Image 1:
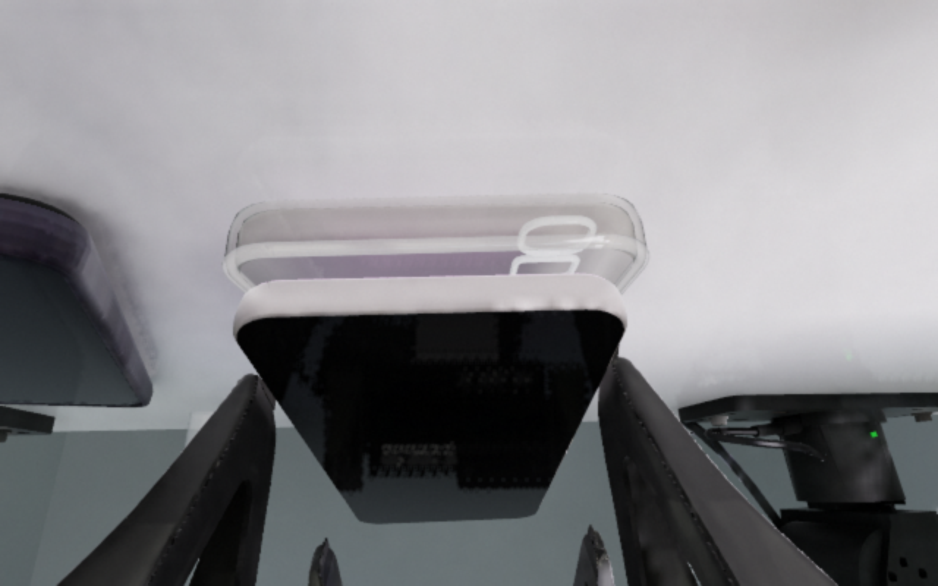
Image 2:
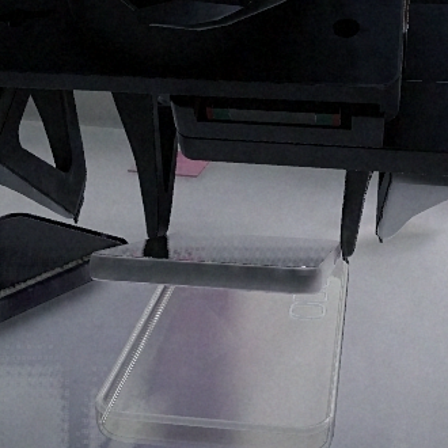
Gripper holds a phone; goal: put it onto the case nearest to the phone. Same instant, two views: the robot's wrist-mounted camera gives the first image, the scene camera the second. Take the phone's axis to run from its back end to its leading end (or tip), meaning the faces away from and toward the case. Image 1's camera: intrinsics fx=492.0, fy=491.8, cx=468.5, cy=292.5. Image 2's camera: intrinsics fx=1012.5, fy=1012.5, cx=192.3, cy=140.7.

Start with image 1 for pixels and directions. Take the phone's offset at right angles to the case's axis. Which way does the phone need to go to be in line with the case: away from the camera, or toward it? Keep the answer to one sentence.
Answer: It needs to go toward the camera.

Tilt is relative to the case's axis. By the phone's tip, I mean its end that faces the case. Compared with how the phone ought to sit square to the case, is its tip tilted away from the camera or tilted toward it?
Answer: Away from the camera

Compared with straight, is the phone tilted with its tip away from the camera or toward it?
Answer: It's tilted with its tip away from the camera.

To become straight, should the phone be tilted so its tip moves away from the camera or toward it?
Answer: It should be tilted so its tip moves toward the camera.

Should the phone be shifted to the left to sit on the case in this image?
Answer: No

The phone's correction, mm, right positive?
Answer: 1.9 mm
